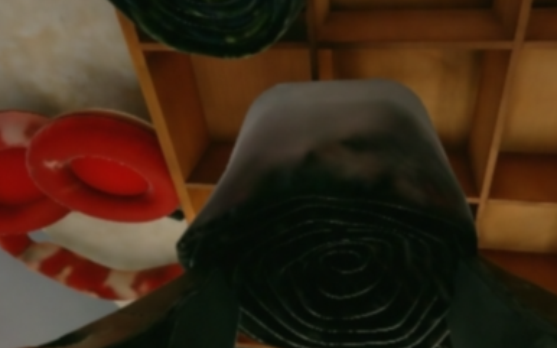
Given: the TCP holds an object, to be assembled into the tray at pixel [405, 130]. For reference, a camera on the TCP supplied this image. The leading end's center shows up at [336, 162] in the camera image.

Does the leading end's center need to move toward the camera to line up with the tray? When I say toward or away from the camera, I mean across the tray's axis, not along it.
Yes
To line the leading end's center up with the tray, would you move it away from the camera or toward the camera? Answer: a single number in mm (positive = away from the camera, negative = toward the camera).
-5.4
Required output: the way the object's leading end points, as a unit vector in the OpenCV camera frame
[0.03, -0.56, 0.83]
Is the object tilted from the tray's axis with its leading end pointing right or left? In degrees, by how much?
Left, 7°
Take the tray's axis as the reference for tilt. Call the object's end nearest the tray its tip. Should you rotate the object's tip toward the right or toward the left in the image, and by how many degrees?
Toward the right, 7°
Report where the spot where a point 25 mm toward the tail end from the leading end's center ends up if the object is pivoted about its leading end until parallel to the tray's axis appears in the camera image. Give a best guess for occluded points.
[328, 198]
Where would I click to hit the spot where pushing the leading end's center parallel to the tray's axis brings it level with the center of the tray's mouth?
[341, 135]
